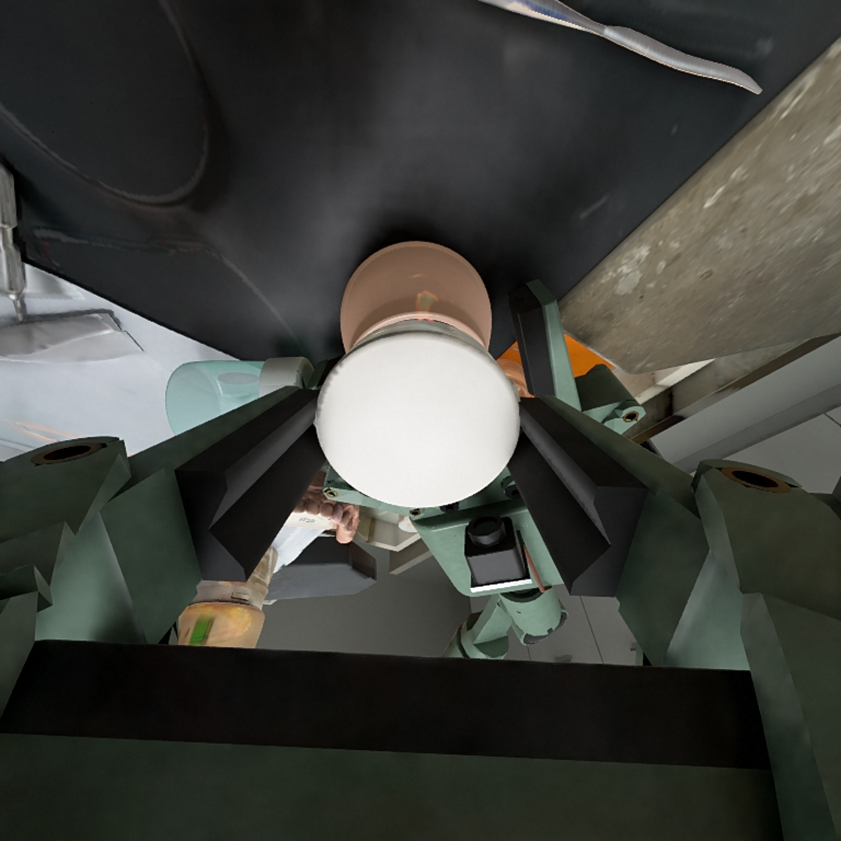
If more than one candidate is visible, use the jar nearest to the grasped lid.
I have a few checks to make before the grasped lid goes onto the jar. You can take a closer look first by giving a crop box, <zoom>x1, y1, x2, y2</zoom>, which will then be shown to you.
<zoom>280, 320, 540, 580</zoom>
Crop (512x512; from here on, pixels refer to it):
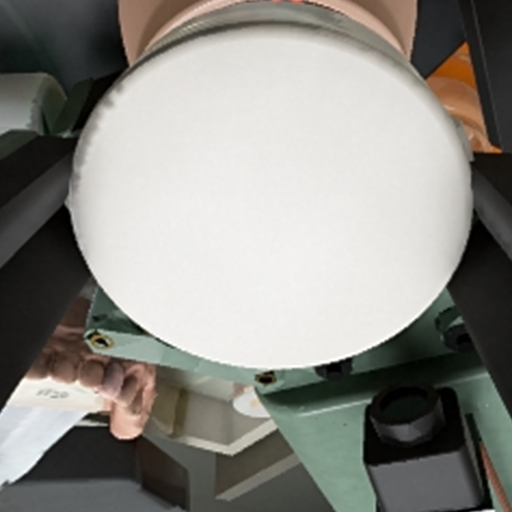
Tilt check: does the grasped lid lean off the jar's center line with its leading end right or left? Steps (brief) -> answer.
Leading end at [273, 170]
10 mm back along its center line: [271, 199]
If it were straight, that would be at [275, 213]
The difference has a component of 2.9 px left
At about 6.42 px/mm, that's 2.9 / 6.42 = 0.5 mm
Its back end leans asin(0.5 / 10) = 3° that way, so its leading end points right
Answer: right
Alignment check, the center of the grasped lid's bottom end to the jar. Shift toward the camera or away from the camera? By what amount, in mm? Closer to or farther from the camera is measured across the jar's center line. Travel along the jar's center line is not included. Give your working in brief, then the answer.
Leading end at [273, 170], jar at [273, 116]
Gap along the axis ≈ 10.6 mm
Pushed straight on, it lands at [271, 129]
Its miss has a component of 13.2 px away from the camera
Scale that way ≈ 4.36 px/mm
Offset = 13.2 / 4.36 = 3.0 mm
Answer: 3.0 mm toward
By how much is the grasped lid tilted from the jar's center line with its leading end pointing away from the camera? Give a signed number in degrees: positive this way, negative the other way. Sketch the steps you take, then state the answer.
If it were straight, the grasped lid would be seen about 43° from end-on
It's seen about 28° from end-on
Its back end leans 43 - 28 = 15° toward the camera, so its leading end points away from the camera
Answer: 15
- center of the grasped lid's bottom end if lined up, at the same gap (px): [275, 156]
